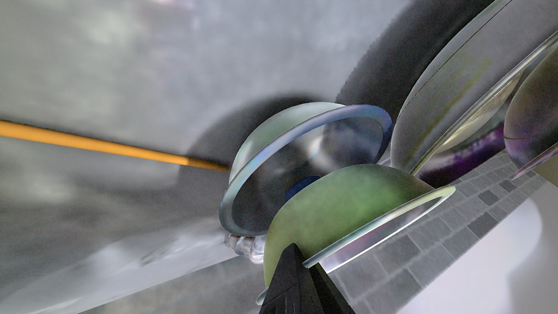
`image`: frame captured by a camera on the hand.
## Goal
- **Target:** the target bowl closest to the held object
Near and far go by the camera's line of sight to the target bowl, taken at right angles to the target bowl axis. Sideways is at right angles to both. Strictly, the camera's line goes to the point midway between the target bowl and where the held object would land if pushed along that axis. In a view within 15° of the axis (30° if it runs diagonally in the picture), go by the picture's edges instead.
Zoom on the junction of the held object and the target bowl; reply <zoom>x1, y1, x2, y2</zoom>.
<zoom>180, 40, 440, 300</zoom>
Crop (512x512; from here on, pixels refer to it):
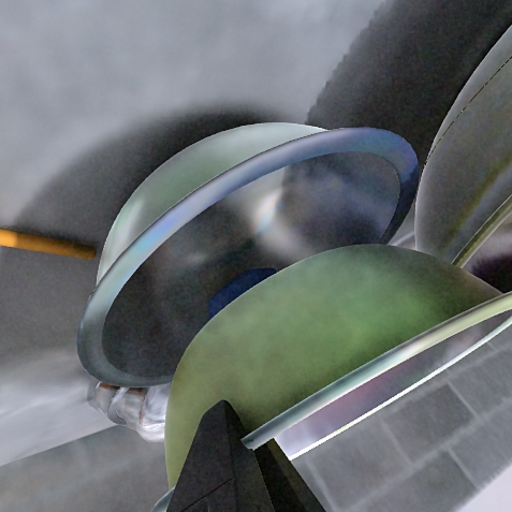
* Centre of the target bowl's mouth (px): (261, 286)
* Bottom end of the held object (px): (281, 314)
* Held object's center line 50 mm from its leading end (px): (345, 416)
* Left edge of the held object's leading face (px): (188, 371)
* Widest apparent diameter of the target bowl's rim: 349 px
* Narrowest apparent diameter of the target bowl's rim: 143 px

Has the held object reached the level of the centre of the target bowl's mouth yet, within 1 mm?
No
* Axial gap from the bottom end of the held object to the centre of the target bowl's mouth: 12 mm
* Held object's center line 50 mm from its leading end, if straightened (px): (348, 414)
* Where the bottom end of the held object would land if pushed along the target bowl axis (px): (267, 294)

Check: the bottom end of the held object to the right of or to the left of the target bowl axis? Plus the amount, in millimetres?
0 mm

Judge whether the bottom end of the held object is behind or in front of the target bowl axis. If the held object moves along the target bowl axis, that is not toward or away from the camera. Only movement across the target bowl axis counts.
Behind

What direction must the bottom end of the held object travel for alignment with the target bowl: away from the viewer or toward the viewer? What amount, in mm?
Toward, 12 mm

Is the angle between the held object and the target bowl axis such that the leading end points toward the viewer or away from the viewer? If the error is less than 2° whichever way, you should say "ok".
ok

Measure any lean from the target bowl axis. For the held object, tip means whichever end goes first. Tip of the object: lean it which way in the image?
Left
